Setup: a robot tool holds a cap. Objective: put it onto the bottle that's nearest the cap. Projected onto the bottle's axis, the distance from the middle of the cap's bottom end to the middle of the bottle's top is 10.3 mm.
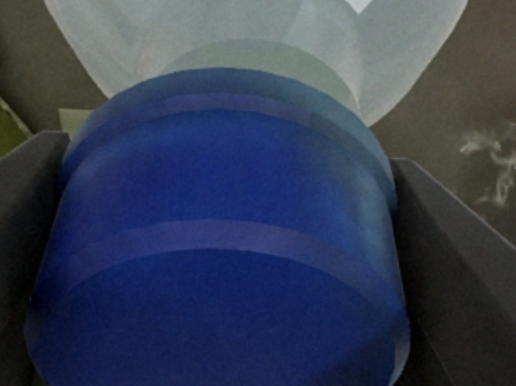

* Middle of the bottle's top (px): [250, 138]
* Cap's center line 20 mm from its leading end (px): [219, 368]
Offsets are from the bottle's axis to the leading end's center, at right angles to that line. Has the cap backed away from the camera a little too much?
Yes
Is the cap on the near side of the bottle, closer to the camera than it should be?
No
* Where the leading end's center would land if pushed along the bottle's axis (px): [232, 148]
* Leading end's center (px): [228, 208]
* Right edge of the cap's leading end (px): [392, 215]
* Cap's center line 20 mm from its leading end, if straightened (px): [219, 366]
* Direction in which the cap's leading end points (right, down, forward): [-0.02, -0.68, 0.74]
